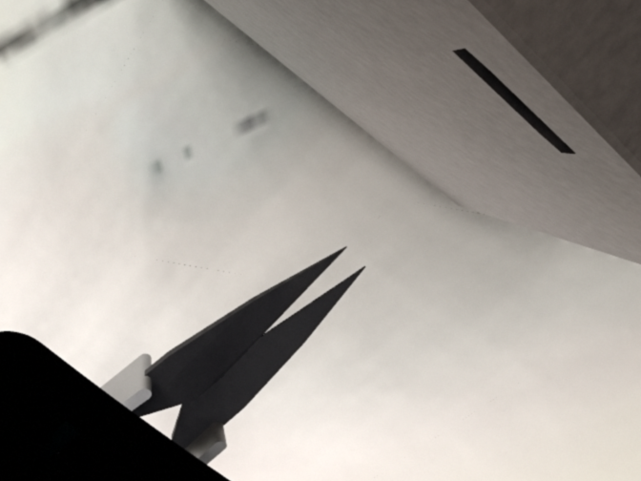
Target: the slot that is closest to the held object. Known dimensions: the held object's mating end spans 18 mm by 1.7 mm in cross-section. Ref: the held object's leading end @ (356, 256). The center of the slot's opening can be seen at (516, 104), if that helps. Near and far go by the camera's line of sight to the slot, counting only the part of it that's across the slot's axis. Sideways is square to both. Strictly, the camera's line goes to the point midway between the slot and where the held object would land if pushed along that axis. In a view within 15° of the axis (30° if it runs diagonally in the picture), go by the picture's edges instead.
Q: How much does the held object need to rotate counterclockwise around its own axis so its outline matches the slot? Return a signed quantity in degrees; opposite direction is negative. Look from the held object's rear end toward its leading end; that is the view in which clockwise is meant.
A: 5
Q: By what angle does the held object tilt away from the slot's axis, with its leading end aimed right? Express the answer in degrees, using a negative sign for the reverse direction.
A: 12
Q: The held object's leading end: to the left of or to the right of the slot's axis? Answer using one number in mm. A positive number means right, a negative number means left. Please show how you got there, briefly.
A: Leading end at (356, 256), slot at (516, 104)
Gap along the axis ≈ 19.3 mm
Pushed straight in, it lands at (497, 92)
Its miss has a component of 22.6 px left
Scale that way ≈ 9.71 px/mm
Offset = 22.6 / 9.71 = 2.3 mm
Answer: -2.3
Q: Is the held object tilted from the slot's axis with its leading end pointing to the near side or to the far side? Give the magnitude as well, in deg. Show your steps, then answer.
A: If it were straight, the held object would be seen about 89° from end-on
It's seen about 91° from end-on
Its rear end leans 91 - 89 = 2° to the far side, so its leading end points to the near side
Answer: 2 degrees to the near side
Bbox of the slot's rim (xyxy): [454, 48, 573, 153]
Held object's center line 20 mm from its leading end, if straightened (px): (254, 374)
